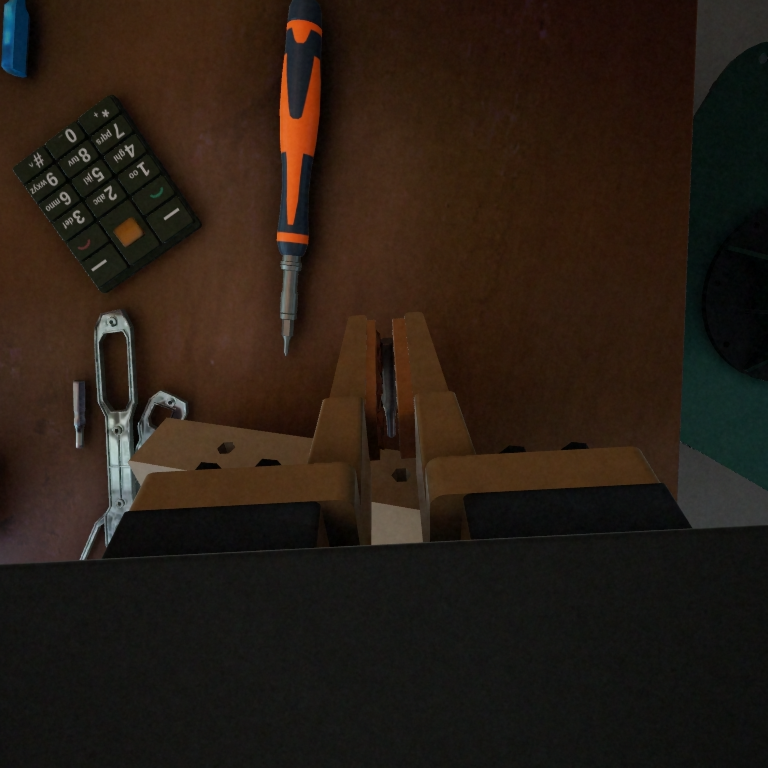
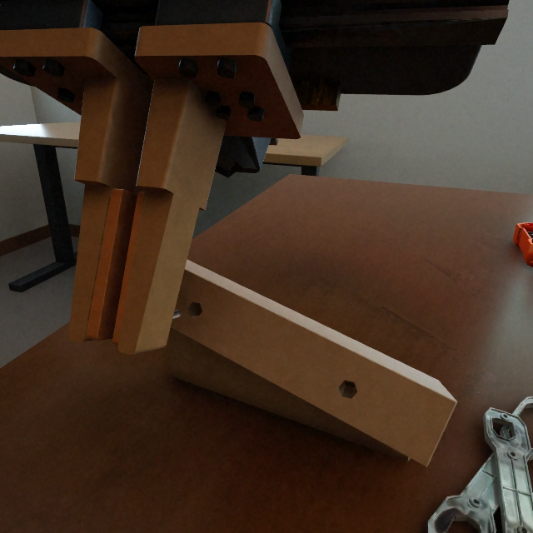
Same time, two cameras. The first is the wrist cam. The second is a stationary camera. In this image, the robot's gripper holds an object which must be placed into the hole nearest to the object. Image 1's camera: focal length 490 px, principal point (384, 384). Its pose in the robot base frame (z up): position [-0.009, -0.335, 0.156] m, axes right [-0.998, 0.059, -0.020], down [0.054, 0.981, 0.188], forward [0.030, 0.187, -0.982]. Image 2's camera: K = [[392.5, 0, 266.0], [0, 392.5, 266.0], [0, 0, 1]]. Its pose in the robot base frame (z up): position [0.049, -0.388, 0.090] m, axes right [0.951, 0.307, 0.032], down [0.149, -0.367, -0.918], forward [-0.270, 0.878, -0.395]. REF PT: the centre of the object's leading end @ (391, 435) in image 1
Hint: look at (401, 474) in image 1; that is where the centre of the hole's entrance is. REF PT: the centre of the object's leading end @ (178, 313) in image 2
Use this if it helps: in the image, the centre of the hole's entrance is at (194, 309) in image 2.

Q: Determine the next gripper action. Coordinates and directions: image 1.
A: Swing the object's tail end 8° to the near side, pivoting on its leading end. Shift the object 2 mm right and 1 mm to the near side. Then slide it straight in.
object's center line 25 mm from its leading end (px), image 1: (387, 351)
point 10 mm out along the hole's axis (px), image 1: (399, 450)
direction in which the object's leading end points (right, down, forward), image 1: [0.04, 0.87, 0.50]
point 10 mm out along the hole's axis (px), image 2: (181, 310)
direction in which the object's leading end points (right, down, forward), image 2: [0.30, -0.05, 0.95]
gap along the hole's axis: 15 mm
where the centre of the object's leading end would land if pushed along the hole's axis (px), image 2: (199, 312)
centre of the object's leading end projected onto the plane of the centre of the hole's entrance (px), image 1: (394, 474)
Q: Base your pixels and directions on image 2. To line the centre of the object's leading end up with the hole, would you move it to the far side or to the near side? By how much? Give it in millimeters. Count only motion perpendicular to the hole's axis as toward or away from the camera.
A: far side, 2 mm
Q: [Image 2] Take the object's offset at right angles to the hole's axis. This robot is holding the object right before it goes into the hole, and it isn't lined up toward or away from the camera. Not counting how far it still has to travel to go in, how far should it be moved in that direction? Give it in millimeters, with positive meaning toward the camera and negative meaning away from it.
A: -2 mm
